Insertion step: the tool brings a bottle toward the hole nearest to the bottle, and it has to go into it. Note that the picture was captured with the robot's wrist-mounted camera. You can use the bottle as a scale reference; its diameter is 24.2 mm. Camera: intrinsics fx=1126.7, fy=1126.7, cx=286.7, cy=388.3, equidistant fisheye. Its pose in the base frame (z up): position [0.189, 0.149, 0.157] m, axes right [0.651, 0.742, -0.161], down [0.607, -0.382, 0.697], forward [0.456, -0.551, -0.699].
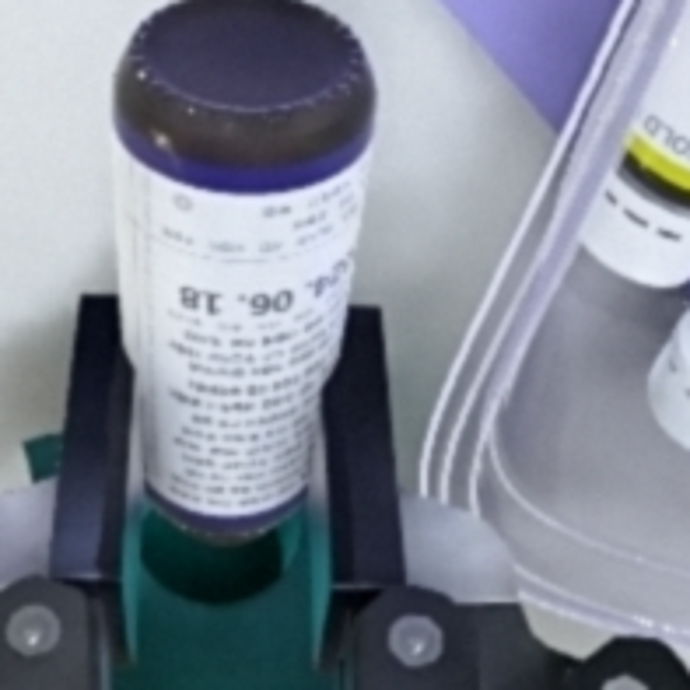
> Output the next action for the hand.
Tilt the bottle's rear end 5 degrees right and 15 degrees toward the camera, pivoting on its leading end. Shift the bottle 2 mm away from the camera. Then push it straight in.
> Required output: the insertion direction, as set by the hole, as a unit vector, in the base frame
[0.58, -0.74, -0.34]
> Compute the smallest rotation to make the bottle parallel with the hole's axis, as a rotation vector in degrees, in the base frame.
[10, 10, -6]
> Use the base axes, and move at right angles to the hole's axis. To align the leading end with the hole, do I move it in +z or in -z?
-z
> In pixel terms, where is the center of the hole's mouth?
[215, 521]
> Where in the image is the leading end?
[224, 494]
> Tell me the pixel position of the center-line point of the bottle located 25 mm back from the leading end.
[229, 375]
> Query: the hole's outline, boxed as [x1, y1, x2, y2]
[130, 442, 299, 604]
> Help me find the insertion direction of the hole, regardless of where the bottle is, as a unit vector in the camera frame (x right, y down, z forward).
[-0.12, 0.40, 0.91]
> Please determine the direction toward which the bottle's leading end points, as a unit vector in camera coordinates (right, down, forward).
[-0.07, 0.63, 0.77]
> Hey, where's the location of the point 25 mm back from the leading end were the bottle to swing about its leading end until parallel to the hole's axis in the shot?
[239, 426]
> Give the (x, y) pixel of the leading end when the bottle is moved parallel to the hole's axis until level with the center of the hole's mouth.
[215, 534]
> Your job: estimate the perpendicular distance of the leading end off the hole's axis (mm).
2
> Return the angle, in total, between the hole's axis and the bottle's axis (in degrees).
16
